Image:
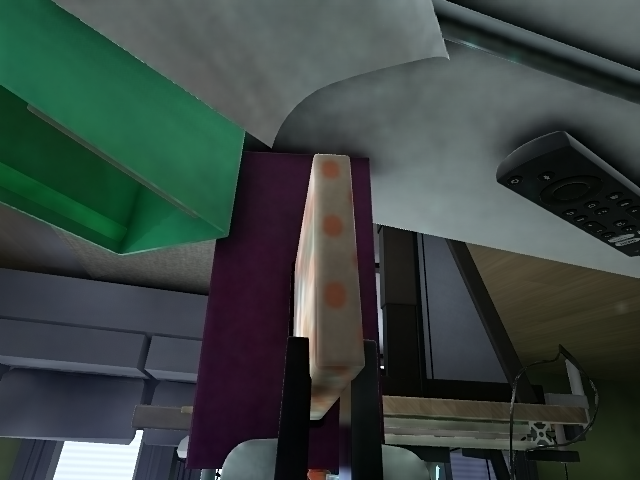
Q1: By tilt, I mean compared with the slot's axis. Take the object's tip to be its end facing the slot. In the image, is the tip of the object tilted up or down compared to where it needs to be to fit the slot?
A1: down
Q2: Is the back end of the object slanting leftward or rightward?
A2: It slants rightward.
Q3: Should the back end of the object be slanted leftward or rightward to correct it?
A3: It should be slanted leftward.
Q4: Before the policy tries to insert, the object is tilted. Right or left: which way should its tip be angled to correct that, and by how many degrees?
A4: Right, 1.6 degrees
